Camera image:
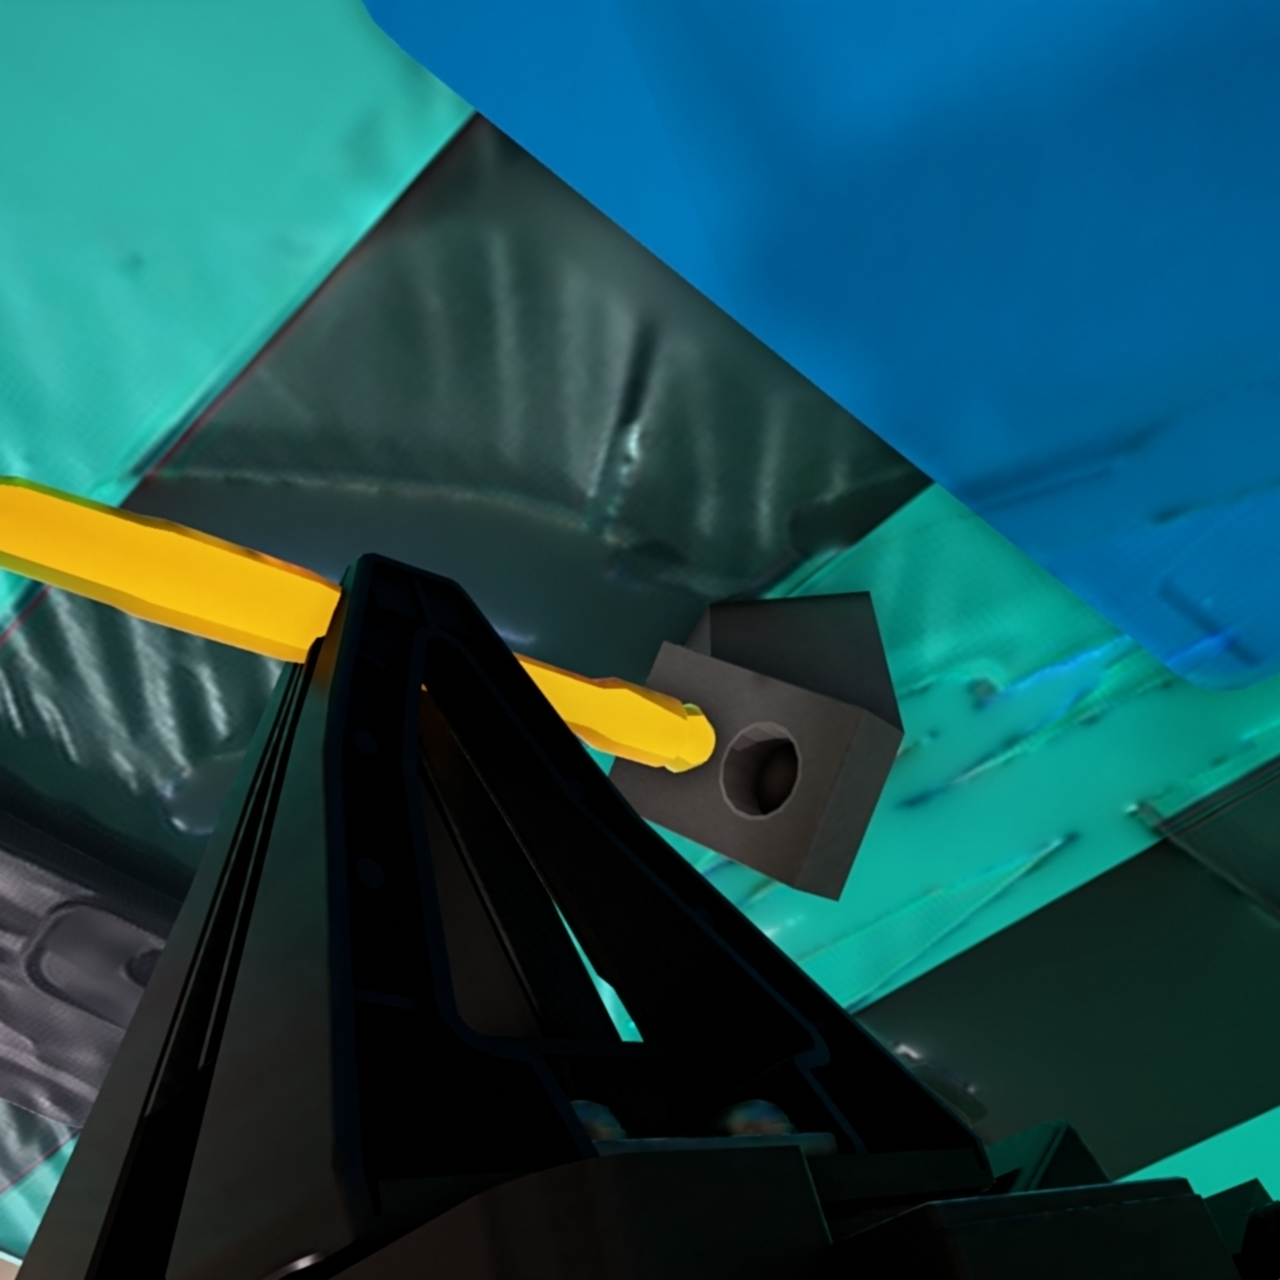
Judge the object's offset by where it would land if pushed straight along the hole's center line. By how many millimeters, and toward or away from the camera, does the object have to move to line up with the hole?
4.6 mm toward the camera.

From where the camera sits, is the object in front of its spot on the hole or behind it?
behind

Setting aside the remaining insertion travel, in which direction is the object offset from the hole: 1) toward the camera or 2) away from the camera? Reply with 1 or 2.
2

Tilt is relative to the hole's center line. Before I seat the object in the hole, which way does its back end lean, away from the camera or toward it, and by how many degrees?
Away from the camera, by 13 degrees.
